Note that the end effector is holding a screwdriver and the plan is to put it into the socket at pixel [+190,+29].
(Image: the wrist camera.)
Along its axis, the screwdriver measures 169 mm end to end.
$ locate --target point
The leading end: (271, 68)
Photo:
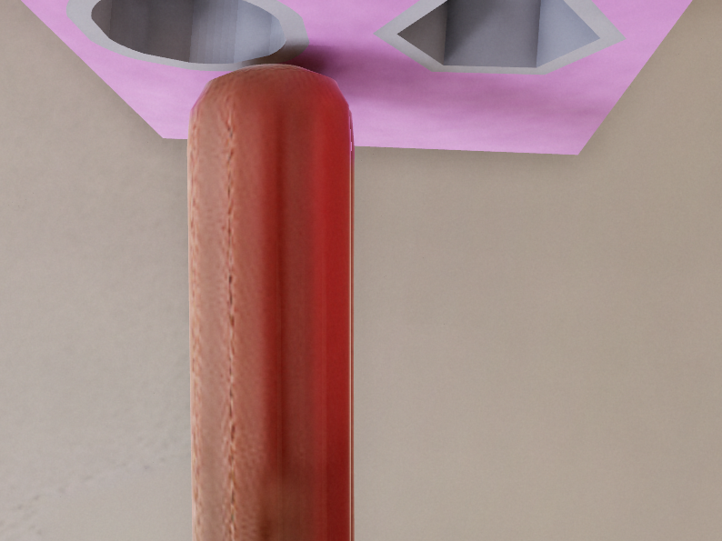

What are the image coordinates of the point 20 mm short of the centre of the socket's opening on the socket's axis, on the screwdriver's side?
(173, 229)
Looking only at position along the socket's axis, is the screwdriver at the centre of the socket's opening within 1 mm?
yes
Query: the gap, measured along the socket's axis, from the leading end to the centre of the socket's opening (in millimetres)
0.9 mm
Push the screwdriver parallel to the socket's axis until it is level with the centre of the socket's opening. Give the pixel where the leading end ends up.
(272, 59)
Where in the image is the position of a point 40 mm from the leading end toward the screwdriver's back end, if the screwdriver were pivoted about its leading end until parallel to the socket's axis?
(242, 440)
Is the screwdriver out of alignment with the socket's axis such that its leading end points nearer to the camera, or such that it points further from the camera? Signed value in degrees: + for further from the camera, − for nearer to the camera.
-5
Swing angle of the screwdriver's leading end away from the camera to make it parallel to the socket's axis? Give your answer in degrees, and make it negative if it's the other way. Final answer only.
5
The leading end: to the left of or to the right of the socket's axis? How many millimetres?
right, 8.7 mm
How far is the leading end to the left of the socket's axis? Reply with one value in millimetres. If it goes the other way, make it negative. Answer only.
-8.7
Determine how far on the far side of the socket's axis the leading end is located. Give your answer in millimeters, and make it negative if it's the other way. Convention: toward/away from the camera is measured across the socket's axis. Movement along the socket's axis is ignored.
6.0
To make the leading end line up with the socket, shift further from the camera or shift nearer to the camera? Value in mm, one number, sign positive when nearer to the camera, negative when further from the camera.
6.0
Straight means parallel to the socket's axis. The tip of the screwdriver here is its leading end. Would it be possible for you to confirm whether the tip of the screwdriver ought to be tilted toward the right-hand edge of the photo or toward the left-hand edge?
It ought to be tilted toward the right-hand edge.
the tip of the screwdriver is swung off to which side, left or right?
left
